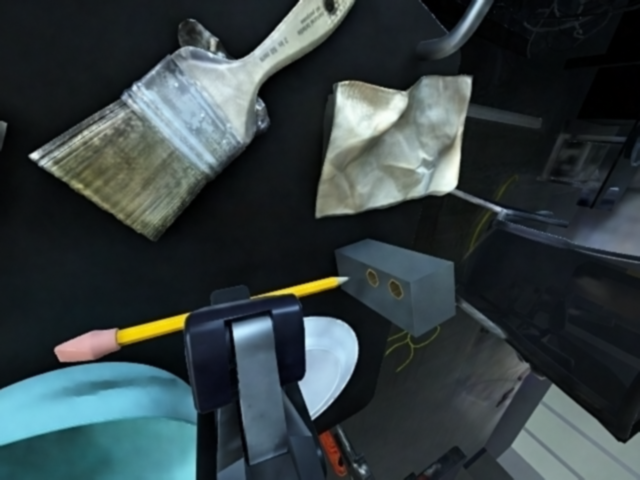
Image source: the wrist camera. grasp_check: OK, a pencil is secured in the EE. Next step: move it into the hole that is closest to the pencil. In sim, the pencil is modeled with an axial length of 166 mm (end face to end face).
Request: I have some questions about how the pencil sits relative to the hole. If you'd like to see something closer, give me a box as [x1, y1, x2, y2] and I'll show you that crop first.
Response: [320, 230, 420, 330]
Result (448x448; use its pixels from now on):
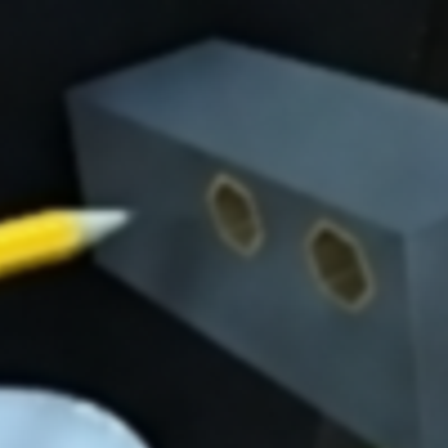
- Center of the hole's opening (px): [234, 215]
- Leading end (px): [137, 214]
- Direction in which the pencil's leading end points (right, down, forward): [0.88, -0.15, 0.46]
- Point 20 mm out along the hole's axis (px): [140, 255]
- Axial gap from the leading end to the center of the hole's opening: 17.8 mm
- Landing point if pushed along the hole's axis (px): [221, 179]
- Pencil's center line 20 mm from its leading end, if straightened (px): [35, 255]

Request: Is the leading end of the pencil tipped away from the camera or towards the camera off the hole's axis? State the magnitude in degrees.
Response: Away, 6.1 deg

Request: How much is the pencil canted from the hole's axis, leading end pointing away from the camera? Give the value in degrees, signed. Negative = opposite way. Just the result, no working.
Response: +6.1

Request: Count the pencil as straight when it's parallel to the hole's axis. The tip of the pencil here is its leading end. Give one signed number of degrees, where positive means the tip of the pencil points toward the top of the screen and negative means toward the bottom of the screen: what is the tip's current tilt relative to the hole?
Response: -6.1

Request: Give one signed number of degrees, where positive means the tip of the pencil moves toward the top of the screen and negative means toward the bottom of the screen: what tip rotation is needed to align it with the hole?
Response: 6.1
